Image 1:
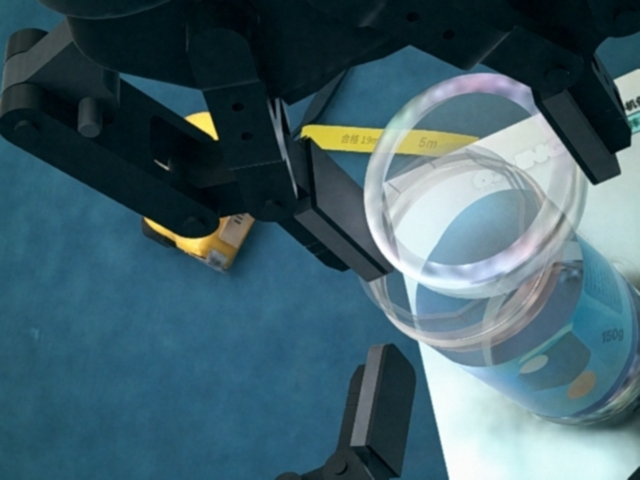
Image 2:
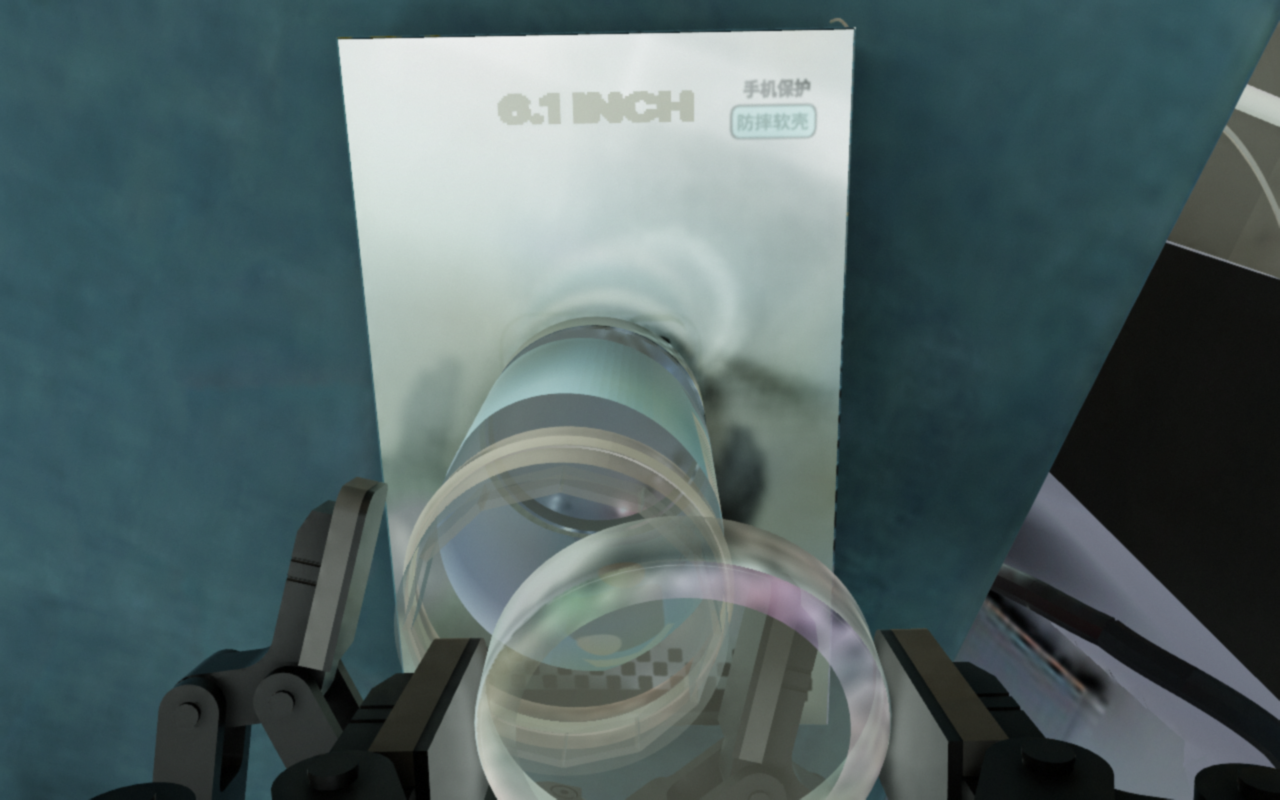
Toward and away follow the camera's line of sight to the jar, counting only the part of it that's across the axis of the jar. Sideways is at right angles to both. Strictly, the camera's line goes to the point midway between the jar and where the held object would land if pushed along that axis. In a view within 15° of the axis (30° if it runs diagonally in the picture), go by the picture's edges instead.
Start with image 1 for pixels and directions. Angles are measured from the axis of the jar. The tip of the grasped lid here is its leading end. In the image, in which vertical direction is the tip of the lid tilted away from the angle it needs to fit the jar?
Up
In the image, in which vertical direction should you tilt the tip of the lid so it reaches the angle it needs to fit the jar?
Down
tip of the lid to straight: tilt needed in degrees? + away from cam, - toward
-5°
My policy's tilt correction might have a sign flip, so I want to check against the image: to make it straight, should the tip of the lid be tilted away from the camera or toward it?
The tip should be tilted toward the camera.
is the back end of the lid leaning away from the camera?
no
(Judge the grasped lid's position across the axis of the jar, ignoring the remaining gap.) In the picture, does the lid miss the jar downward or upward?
It misses upward in the picture.
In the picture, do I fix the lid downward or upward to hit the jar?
Fix it downward in the picture.
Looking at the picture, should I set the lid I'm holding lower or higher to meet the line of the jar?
lower
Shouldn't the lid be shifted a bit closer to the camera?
No
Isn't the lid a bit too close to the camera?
Yes
